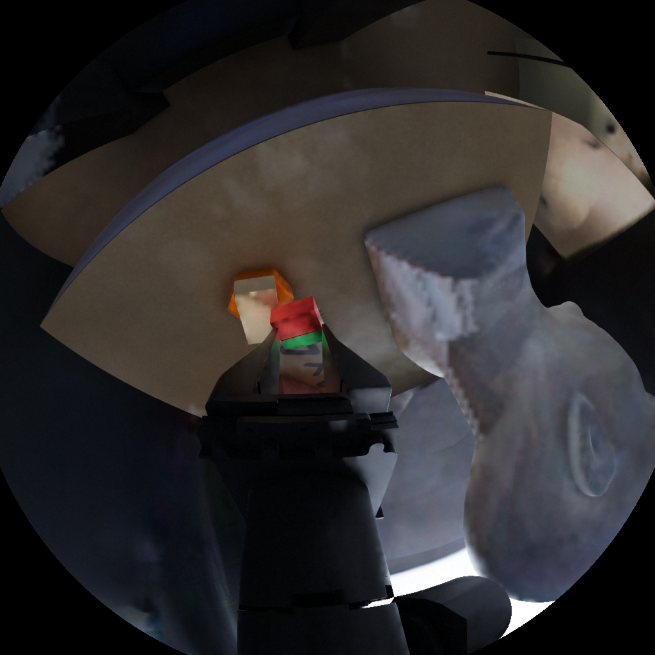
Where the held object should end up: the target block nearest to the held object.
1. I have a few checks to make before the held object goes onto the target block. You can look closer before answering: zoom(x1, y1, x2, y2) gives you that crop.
zoom(180, 230, 390, 440)
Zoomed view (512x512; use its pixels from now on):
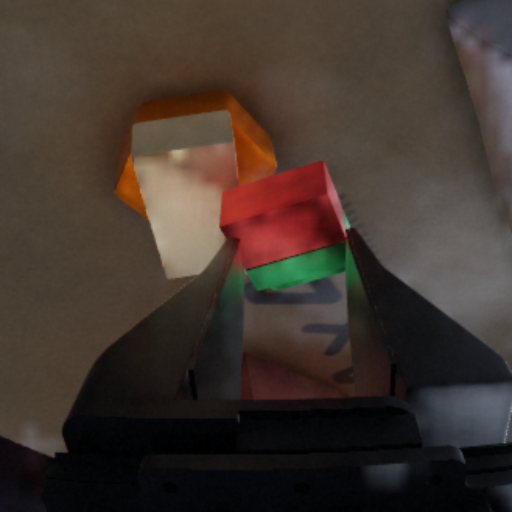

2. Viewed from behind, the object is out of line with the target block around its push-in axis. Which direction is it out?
Counterclockwise

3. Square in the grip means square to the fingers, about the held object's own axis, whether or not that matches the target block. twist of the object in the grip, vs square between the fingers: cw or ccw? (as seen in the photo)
ccw

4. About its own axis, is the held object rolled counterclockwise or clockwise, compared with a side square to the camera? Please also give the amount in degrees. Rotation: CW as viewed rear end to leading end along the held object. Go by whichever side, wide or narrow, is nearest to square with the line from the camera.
18° counterclockwise

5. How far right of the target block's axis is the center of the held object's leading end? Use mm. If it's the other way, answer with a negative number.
+28.1

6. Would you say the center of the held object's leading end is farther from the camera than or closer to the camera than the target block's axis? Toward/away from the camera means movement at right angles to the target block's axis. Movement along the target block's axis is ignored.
Closer

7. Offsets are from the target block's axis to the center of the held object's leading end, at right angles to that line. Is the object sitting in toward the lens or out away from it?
in

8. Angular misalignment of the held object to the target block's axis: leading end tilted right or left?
Right

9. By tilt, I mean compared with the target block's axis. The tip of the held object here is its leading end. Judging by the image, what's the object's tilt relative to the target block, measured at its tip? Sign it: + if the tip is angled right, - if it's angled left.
8°

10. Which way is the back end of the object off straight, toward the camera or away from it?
Toward the camera, by 10°.

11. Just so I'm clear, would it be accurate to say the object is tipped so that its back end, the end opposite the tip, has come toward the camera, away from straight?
Yes

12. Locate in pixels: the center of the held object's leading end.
(288, 210)

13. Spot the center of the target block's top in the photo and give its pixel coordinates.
(196, 219)

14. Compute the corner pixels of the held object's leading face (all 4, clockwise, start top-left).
(221, 191), (323, 158), (350, 228), (256, 255)

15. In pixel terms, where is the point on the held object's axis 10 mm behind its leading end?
(289, 232)

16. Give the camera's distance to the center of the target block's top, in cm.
18.5 cm

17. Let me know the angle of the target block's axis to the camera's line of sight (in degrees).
48

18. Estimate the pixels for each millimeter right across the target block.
3.2

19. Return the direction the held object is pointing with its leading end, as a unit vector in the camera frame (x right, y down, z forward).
[-0.12, -0.67, 0.74]

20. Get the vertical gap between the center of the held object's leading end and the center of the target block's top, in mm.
4.6

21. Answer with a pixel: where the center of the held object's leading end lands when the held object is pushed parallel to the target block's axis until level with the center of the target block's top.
(285, 198)

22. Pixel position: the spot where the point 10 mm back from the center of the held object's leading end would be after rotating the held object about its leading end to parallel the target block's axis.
(294, 235)
